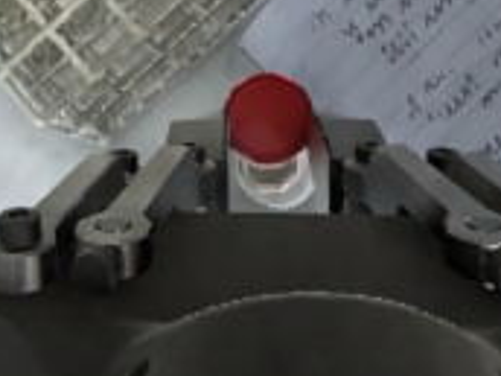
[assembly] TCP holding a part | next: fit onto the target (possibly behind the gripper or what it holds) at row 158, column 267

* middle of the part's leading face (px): (266, 124)
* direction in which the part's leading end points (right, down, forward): [0.08, 0.26, 0.96]
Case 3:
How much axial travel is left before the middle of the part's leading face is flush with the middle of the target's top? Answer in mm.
Hard to tell from nearly end-on: roughly 7 to 34 mm. A look from the side would settle it.
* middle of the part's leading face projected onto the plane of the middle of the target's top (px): (273, 132)
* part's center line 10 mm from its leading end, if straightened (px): (263, 119)
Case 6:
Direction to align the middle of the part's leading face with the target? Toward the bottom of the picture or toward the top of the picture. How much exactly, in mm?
7.4 mm down
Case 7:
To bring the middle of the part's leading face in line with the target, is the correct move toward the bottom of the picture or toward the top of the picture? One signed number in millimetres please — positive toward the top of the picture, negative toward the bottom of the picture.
-7.4
